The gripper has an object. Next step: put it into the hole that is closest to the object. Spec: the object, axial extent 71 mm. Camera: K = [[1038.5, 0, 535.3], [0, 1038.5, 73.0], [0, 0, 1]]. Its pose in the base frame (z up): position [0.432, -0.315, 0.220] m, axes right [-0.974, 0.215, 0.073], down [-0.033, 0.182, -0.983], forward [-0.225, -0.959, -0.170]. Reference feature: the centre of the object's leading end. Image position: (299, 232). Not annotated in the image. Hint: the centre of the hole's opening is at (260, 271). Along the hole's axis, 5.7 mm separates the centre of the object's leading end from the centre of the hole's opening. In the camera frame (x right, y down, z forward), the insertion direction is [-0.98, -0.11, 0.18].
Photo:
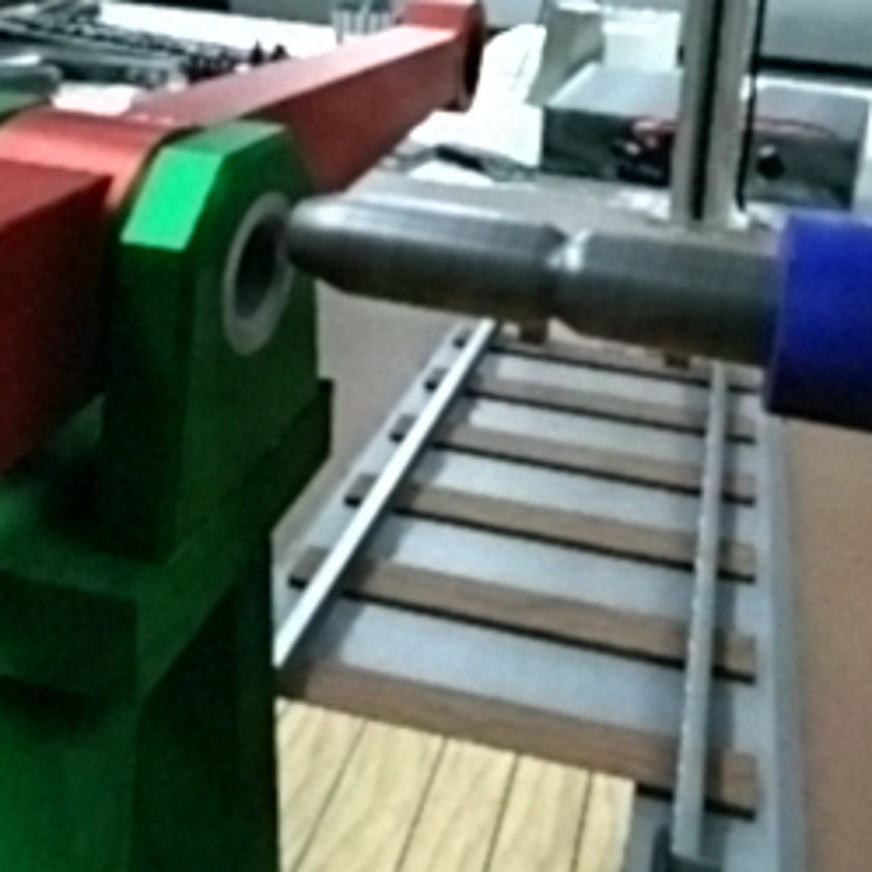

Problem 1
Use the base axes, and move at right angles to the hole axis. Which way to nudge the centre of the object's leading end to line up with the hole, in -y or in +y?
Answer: -y
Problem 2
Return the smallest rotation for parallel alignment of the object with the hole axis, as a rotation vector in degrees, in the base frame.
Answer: [1, 1, 0]
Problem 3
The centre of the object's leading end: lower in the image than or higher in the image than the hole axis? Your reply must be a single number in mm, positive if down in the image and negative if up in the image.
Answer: -3
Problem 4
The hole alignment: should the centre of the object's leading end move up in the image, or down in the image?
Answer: down
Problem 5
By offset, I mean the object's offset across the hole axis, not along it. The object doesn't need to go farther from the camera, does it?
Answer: Yes, it does.
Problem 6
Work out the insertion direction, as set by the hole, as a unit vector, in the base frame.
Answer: [0.91, -0.41, 0.01]
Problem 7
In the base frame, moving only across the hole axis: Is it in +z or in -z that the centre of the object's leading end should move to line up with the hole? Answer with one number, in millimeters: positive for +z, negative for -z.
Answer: -6
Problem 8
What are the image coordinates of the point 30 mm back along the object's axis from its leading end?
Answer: (751, 309)
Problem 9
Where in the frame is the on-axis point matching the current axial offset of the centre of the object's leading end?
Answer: (331, 282)
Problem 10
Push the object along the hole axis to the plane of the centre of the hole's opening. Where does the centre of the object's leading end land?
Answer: (221, 221)
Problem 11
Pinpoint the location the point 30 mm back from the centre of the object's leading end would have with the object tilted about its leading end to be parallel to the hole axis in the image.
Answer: (753, 299)
